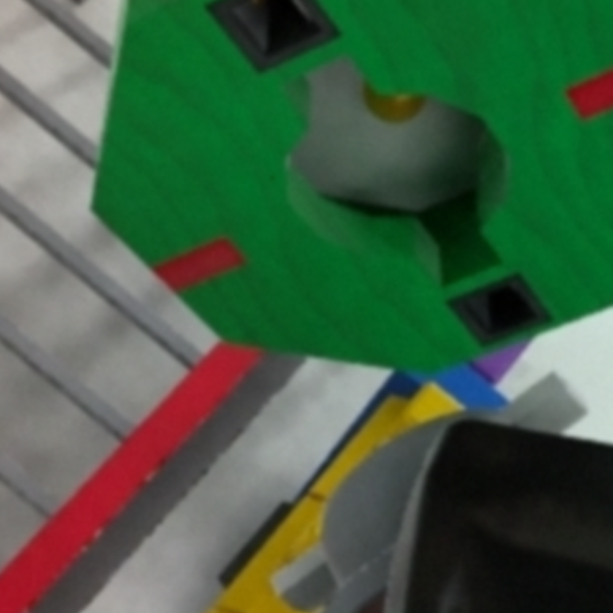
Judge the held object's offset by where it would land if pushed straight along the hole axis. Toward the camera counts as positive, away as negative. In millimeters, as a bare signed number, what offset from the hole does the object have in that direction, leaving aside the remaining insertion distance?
-2.2
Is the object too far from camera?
Yes
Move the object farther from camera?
No
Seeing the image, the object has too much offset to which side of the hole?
The right
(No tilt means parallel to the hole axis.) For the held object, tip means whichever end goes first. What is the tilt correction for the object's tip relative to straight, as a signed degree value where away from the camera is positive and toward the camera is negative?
+9°
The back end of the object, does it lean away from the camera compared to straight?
Yes
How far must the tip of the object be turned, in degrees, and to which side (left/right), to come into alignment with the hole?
25 degrees, right
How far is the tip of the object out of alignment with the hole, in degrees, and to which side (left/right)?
25 degrees, left
